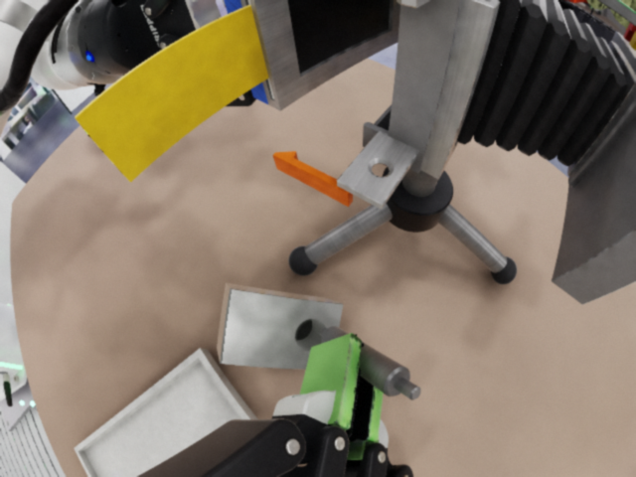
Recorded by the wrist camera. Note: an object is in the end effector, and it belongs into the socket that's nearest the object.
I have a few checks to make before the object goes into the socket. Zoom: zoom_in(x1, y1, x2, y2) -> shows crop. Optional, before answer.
zoom_in(270, 290, 380, 400)
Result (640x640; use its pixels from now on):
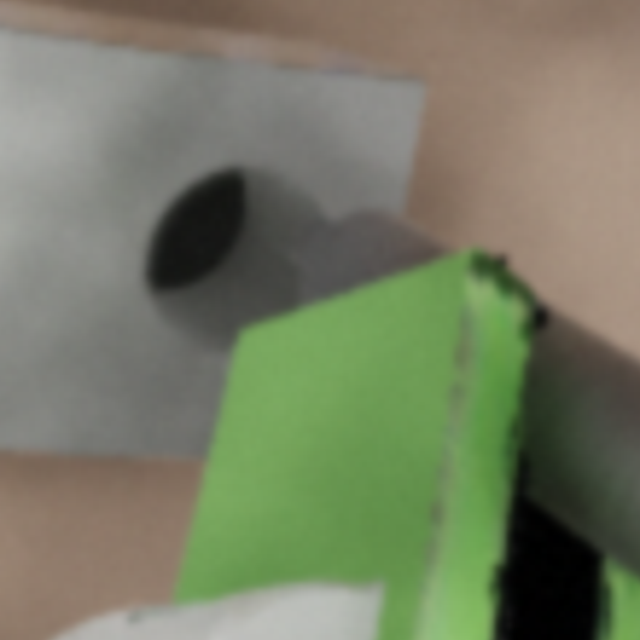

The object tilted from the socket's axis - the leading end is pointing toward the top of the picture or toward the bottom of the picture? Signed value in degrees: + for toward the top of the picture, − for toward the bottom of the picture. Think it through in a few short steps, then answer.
Leading end at (311, 237)
30 mm back along its center line: (490, 364)
If it were straight, that would be at (481, 335)
The difference has a component of 31.9 px toward the bottom of the picture
At about 12.62 px/mm, that's 31.9 / 12.62 = 2.5 mm
Its tail end leans asin(2.5 / 30) = 5° that way, so its leading end points toward the top of the picture
Answer: 5

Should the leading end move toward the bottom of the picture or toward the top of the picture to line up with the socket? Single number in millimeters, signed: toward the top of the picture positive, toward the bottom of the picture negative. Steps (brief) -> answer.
Leading end at (311, 237), socket at (241, 261)
Gap along the axis ≈ 4.9 mm
Pushed straight in, it lands at (288, 224)
Its miss has a component of 31.8 px toward the top of the picture
Scale that way ≈ 10.43 px/mm
Offset = 31.8 / 10.43 = 3.0 mm
Answer: -3.0

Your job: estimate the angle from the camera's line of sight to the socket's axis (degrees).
27

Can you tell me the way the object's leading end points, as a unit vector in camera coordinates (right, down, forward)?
[-0.42, -0.04, 0.91]
